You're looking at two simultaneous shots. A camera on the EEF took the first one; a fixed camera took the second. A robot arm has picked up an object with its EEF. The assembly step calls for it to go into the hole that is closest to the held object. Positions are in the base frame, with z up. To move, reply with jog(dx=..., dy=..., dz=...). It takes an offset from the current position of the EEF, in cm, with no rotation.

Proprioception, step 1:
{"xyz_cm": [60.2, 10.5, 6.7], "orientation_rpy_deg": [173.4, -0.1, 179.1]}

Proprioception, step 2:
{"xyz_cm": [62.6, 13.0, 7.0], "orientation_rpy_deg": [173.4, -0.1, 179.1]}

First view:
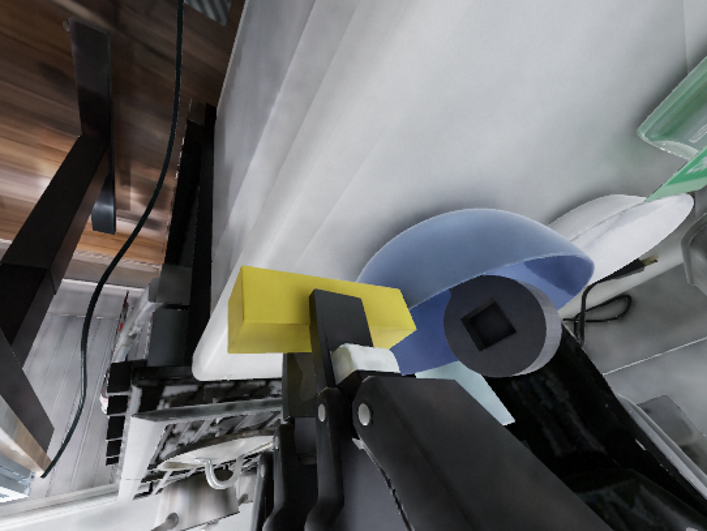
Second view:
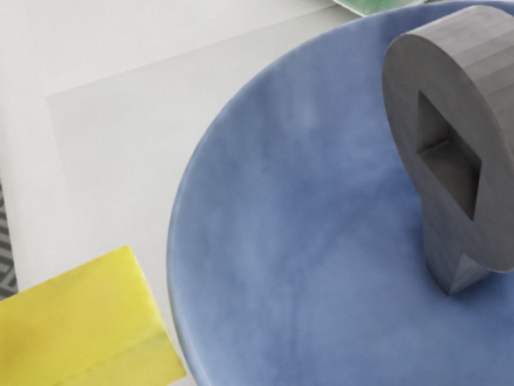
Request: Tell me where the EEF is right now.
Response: [62.6, 13.0, 7.0]
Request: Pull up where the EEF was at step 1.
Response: [60.2, 10.5, 6.7]
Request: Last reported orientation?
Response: [173.4, -0.1, 179.1]
